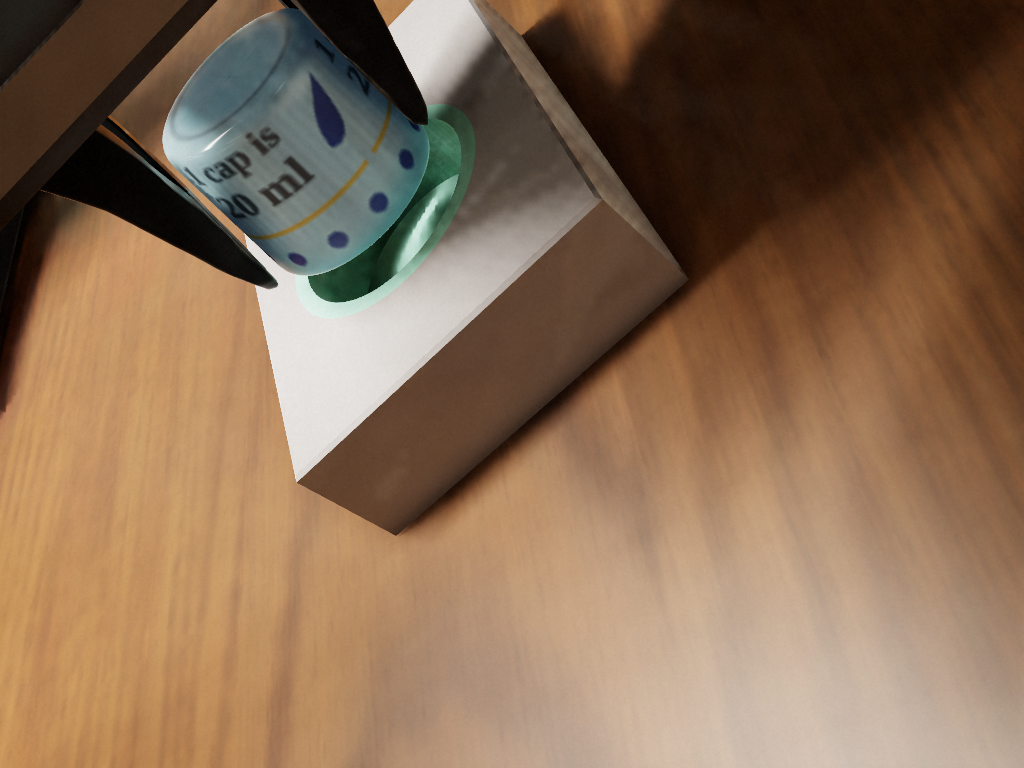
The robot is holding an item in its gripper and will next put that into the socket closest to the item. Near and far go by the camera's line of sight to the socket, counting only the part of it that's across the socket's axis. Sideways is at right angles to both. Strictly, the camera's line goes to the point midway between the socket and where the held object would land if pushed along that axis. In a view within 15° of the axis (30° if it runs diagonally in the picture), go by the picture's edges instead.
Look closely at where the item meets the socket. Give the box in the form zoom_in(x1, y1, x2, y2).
zoom_in(110, 10, 510, 410)
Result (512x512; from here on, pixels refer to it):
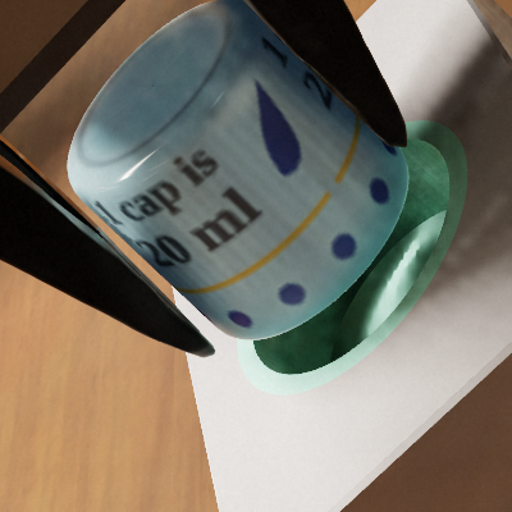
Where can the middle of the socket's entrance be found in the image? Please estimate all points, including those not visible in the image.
[346, 254]
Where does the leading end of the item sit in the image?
[312, 241]
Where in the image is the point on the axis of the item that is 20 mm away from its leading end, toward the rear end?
[209, 142]
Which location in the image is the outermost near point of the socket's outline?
[403, 297]
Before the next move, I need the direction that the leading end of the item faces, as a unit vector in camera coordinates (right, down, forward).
[0.57, 0.53, 0.63]
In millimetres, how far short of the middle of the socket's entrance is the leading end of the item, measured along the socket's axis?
4.1 mm
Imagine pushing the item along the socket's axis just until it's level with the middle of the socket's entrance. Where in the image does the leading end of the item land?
[334, 258]
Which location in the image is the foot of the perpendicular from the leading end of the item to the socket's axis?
[324, 237]
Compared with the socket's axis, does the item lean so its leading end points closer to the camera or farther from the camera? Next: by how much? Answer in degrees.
1° farther
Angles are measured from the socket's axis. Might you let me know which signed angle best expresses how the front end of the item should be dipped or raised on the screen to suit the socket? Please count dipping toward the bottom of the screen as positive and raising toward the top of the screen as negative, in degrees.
-6°
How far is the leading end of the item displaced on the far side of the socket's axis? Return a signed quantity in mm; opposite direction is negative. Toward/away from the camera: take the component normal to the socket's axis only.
2.0
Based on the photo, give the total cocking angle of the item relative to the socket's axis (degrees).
6
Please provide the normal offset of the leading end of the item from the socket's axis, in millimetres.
2.4
